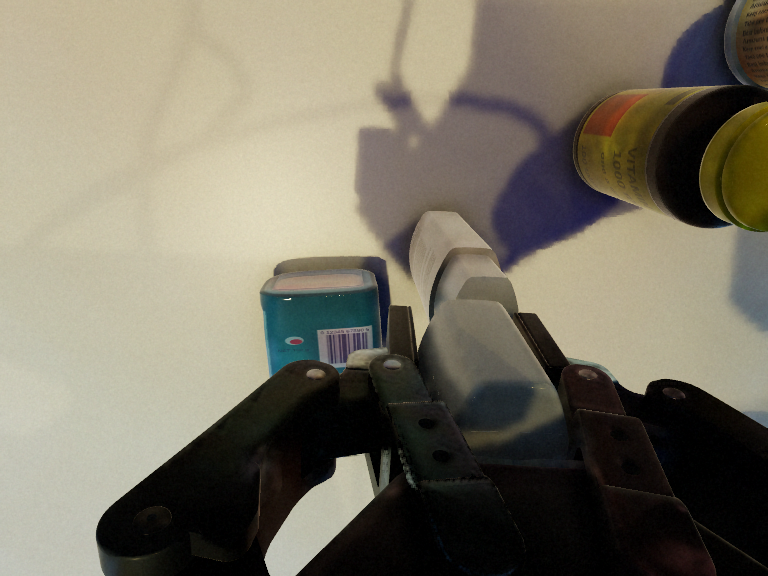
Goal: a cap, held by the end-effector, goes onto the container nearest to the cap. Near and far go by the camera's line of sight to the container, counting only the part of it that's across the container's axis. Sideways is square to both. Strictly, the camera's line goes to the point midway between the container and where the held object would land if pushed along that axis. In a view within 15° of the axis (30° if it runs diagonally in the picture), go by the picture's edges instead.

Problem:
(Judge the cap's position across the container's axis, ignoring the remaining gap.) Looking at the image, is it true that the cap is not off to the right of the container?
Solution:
Yes
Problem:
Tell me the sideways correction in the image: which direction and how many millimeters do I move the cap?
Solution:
Right, 11 mm
